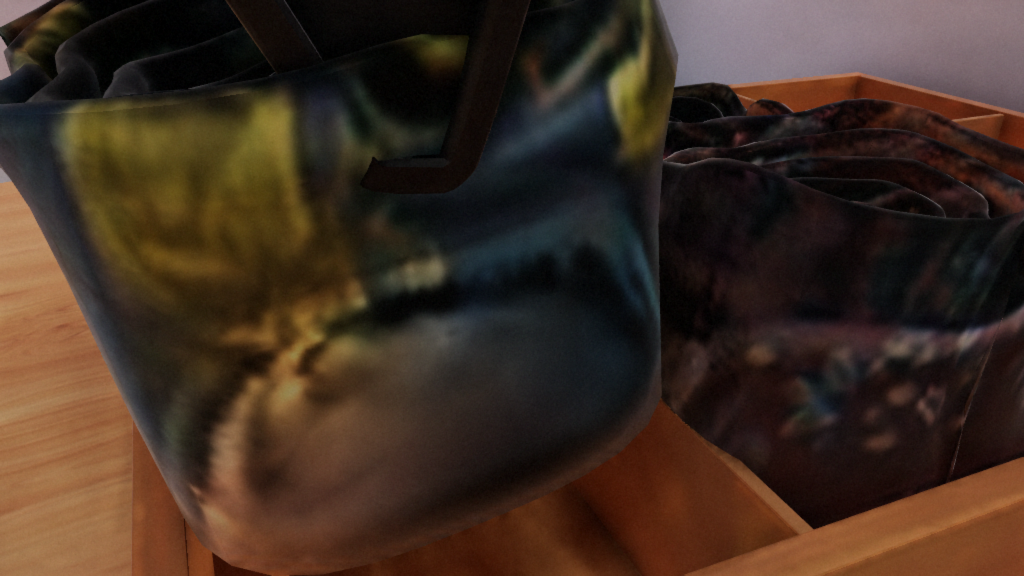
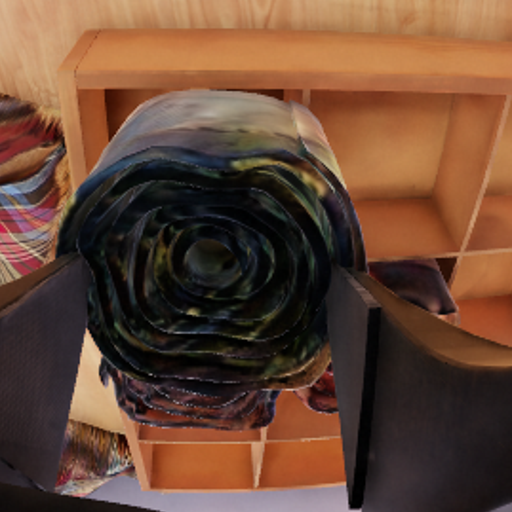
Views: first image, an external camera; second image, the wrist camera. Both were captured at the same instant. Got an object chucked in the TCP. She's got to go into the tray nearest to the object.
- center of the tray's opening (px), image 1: (442, 443)
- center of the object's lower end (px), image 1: (403, 359)
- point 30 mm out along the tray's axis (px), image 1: (435, 281)
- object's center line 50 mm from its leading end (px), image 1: (333, 78)
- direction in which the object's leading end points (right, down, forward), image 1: [0.12, 0.83, 0.55]
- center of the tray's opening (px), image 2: (190, 184)
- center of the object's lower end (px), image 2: (222, 193)
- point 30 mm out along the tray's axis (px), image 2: (188, 233)
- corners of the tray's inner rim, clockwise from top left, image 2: (76, 87), (304, 88), (286, 261), (100, 259)
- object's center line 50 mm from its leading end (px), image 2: (213, 269)
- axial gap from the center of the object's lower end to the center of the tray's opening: 10 mm
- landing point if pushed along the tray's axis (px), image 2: (221, 178)
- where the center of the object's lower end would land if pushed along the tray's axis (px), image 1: (407, 409)
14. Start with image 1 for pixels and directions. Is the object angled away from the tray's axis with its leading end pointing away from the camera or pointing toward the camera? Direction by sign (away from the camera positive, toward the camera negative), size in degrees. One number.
7
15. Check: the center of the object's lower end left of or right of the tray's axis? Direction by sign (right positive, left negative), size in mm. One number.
-6
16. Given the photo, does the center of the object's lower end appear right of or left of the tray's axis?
left
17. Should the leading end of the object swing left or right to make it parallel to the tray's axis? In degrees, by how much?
left, 8 deg
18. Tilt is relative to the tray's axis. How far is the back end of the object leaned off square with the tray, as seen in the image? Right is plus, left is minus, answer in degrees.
-8°
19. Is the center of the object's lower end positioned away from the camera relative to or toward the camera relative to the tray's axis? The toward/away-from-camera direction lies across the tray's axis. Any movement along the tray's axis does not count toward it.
away
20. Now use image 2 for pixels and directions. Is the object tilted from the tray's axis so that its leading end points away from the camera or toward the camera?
away
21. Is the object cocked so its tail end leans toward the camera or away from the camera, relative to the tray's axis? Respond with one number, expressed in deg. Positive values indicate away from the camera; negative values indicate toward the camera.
-9
